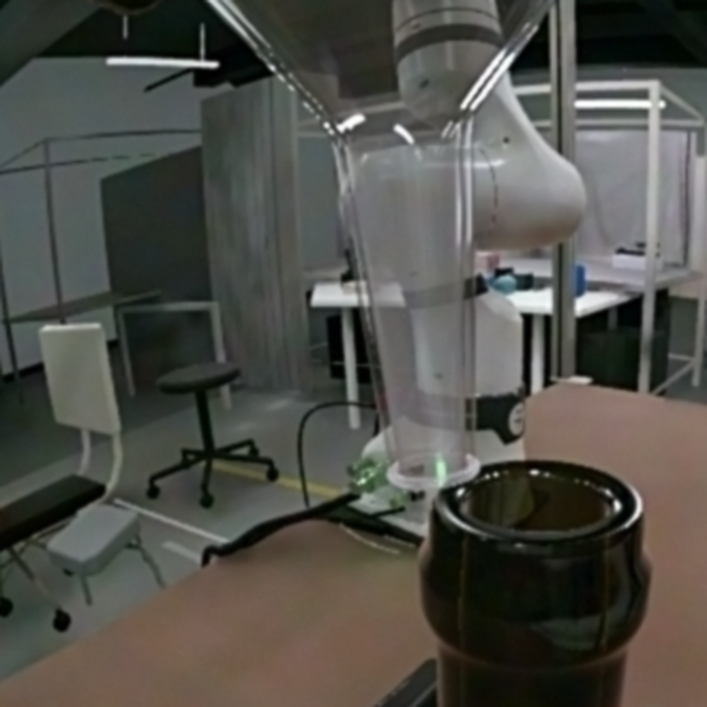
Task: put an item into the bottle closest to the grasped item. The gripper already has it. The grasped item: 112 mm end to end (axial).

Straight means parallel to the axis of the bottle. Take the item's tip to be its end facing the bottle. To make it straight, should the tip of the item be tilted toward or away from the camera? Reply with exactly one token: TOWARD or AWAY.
AWAY
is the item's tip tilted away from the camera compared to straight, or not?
no
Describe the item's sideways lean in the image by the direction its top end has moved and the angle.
Left, 4°
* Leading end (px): (434, 475)
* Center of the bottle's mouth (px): (537, 497)
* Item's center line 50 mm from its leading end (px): (398, 85)
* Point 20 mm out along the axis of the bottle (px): (540, 349)
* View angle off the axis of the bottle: 66 degrees
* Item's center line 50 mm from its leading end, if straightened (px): (422, 79)
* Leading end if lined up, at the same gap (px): (538, 472)
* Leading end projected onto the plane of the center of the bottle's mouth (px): (435, 500)
